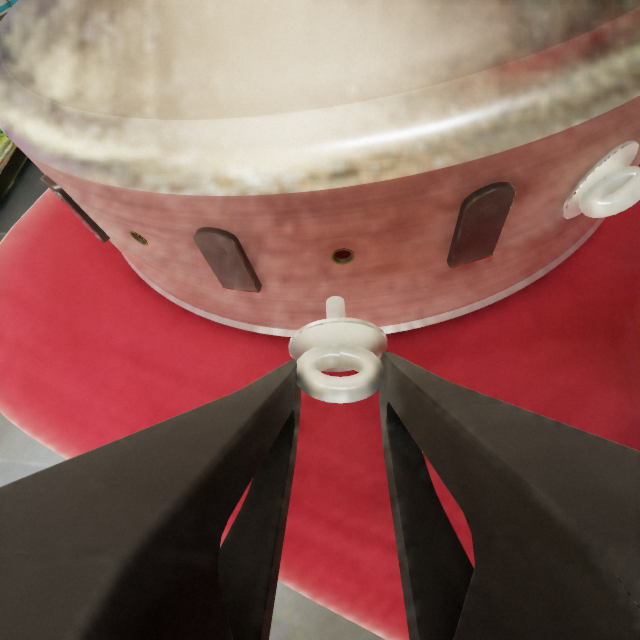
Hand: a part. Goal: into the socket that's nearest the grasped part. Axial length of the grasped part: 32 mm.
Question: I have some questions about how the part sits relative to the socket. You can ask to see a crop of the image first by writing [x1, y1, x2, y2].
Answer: [220, 220, 410, 410]
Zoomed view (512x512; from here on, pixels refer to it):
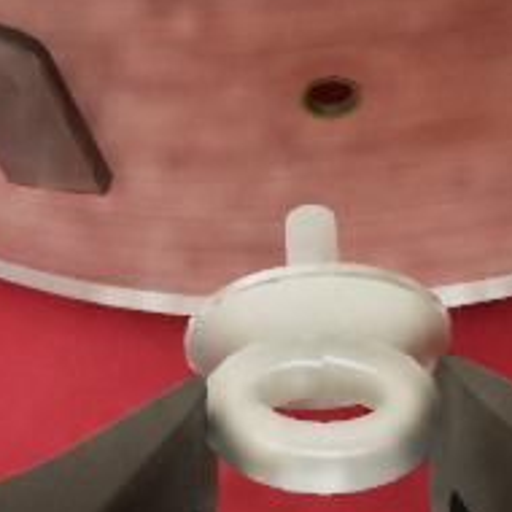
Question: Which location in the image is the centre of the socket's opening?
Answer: (330, 100)
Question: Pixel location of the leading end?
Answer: (310, 220)
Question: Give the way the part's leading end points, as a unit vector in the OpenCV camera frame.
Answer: [-0.02, -0.82, 0.57]
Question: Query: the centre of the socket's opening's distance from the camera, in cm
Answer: 11.8 cm
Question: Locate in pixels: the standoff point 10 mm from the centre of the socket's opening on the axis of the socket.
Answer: (334, 166)
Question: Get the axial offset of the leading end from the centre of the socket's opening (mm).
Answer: 19 mm
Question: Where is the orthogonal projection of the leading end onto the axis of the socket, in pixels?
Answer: (337, 231)
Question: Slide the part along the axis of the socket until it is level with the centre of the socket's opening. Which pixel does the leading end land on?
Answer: (306, 87)
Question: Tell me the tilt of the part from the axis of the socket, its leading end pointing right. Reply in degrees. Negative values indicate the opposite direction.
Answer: -1
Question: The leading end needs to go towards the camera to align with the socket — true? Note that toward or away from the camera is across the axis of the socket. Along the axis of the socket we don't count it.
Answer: no
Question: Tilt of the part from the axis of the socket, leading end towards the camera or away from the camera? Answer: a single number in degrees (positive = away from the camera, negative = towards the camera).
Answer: 5
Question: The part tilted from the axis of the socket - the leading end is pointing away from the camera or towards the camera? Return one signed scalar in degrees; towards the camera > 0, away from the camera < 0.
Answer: -5
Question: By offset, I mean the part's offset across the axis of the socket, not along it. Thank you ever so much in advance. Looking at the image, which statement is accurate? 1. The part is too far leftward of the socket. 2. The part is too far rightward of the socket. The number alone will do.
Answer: 1
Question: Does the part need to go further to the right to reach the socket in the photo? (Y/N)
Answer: Y
